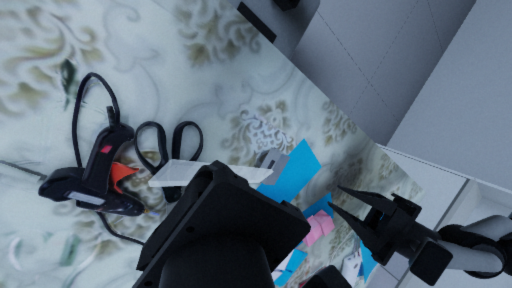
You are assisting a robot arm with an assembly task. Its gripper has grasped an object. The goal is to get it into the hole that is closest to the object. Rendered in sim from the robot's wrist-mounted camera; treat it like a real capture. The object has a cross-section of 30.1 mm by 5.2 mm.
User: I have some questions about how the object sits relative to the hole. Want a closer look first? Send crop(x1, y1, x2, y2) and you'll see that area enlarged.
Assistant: crop(230, 110, 330, 210)
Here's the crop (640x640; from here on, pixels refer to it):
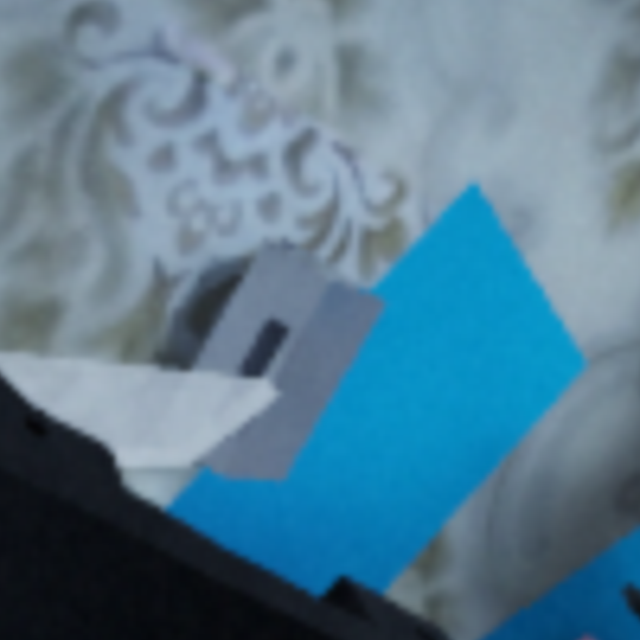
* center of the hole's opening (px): [248, 376]
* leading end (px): [228, 422]
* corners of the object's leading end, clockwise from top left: [178, 447], [269, 378], [280, 395], [188, 465]
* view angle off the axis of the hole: 27°
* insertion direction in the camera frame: [0.50, 0.20, 0.84]
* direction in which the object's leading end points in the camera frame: [0.46, 0.15, 0.87]

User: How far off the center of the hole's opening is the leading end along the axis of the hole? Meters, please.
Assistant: Can't tell exactly at this size: probably 0.0000 to 0.0270 m. A closer look would settle it.
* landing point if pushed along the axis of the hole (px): [233, 422]
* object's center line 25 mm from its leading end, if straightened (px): [178, 414]

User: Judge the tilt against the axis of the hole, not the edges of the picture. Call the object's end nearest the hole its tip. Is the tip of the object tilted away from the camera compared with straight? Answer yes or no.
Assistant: yes

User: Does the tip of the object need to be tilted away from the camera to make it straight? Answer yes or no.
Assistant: no

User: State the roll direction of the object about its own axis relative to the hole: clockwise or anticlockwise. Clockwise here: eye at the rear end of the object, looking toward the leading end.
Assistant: clockwise

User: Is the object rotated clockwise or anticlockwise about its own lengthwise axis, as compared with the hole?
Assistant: clockwise

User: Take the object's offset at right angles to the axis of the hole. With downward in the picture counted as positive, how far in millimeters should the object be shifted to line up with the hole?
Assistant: -11.9 mm

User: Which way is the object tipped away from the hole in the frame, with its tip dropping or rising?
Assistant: rising

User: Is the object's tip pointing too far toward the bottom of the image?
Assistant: No
